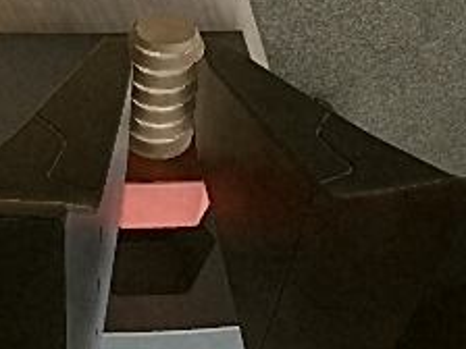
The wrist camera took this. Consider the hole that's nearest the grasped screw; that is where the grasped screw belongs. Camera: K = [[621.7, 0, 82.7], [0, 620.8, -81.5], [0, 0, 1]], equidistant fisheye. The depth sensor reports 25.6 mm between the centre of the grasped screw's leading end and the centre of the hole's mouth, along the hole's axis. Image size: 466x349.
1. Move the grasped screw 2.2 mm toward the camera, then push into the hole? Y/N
No. That move goes the wrong way. Tilt the grasped screw's rear end 6 deg toward the camera, pivoting on its leading end. Shift the grasped screw 2.2 mm away from the camera. Then guide it straight in.
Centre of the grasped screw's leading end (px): [152, 182]
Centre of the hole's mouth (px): [147, 242]
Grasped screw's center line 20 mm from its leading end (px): [160, 102]
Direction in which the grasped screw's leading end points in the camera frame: [-0.01, 0.93, 0.37]
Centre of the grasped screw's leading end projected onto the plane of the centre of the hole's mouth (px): [144, 250]
